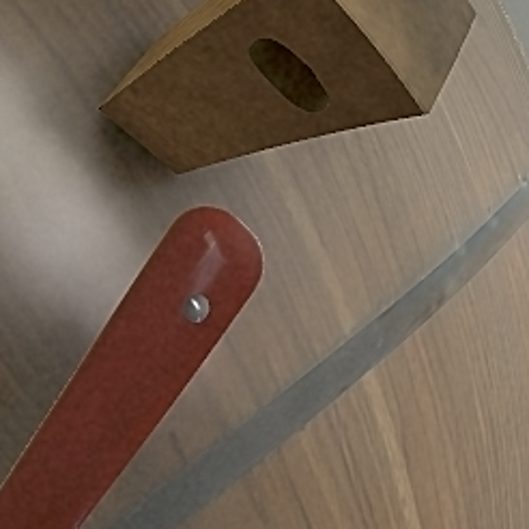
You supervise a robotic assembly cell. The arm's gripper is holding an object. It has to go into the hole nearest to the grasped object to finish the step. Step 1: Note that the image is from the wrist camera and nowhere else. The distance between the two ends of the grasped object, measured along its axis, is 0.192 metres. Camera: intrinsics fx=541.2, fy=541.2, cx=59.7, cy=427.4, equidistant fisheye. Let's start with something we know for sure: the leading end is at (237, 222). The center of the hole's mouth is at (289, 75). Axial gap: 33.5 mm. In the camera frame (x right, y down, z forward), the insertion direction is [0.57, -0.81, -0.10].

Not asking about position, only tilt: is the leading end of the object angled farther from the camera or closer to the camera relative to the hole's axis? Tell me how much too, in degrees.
4° closer

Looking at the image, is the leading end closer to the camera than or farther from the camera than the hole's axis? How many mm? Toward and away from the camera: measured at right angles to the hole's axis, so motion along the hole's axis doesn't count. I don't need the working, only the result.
1.9 mm closer

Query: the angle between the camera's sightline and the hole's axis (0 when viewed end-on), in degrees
51

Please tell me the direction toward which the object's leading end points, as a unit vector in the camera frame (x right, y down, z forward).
[0.56, -0.82, -0.17]

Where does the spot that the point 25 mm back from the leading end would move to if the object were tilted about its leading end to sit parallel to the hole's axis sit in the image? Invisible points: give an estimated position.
(152, 345)

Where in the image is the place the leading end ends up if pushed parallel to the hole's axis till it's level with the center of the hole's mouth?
(324, 93)

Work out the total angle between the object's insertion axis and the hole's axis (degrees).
4
